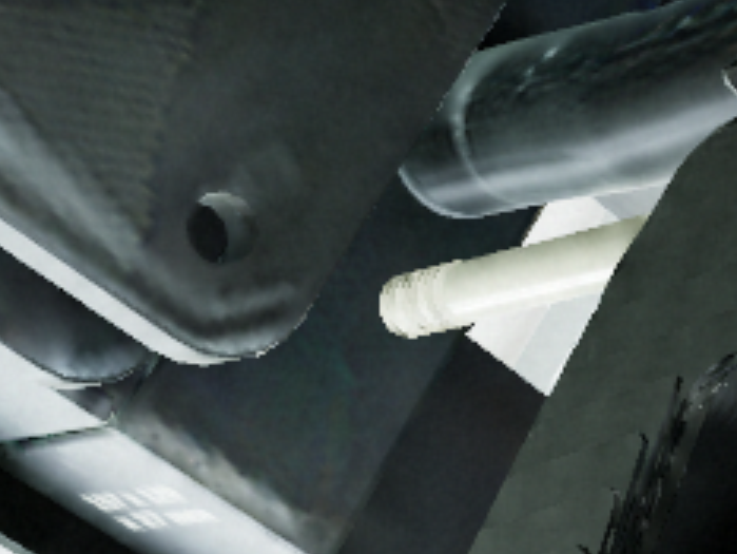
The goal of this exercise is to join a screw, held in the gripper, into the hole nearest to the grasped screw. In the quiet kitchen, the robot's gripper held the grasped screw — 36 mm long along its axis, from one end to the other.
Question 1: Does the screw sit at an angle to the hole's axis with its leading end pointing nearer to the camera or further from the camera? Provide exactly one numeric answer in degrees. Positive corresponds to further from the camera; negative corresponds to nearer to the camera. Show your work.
If it were straight, the screw would be seen about 29° from end-on
It's seen about 30° from end-on
Its tail end leans 30 - 29 = 1° further from the camera, so its leading end points nearer to the camera
So: -1
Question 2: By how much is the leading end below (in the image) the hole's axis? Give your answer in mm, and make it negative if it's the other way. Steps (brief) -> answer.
Leading end at [403, 307], hole at [222, 228]
Gap along the axis ≈ 14.4 mm
Pushed straight in, it lands at [284, 334]
Its miss has a component of 118.8 px toward the bottom of the picture
Scale that way ≈ 16.96 px/mm
Offset = 118.8 / 16.96 = 7.0 mm
So: 7.0
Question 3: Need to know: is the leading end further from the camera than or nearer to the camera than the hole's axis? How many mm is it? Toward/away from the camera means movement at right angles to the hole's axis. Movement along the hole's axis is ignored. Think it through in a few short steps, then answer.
Leading end at [403, 307], hole at [222, 228]
Gap along the axis ≈ 14.4 mm
Pushed straight in, it lands at [284, 334]
Its miss has a component of 28.2 px further from the camera
Scale that way ≈ 16.14 px/mm
Offset = 28.2 / 16.14 = 1.7 mm
So: 1.7 mm further
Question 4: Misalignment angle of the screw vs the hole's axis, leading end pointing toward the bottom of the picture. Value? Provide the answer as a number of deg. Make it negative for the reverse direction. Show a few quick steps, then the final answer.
Leading end at [403, 307]
20 mm back along its center line: [610, 256]
If it were straight, that would be at [605, 260]
The difference has a component of 2.8 px toward the top of the picture
At about 20.47 px/mm, that's 2.8 / 20.47 = 0.1 mm
Its tail end leans asin(0.1 / 20) = 0° that way
So: 0
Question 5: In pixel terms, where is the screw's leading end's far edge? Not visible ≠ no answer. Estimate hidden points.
[430, 299]
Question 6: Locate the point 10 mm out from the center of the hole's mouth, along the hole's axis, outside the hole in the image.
[301, 203]
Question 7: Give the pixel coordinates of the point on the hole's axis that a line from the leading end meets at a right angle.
[338, 191]
